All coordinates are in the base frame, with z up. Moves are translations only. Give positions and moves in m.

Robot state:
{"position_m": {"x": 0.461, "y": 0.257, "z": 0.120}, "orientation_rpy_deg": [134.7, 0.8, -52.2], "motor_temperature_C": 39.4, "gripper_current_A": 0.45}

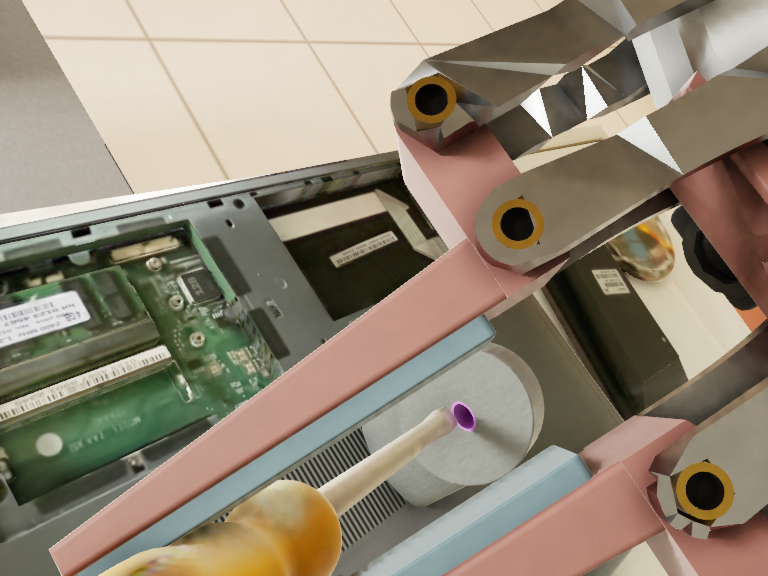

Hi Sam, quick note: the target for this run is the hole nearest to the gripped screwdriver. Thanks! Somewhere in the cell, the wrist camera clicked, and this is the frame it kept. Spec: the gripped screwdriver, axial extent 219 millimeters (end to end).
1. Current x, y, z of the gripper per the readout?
{"x": 0.461, "y": 0.257, "z": 0.120}

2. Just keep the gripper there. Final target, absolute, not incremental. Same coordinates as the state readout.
{"x": 0.461, "y": 0.257, "z": 0.120}
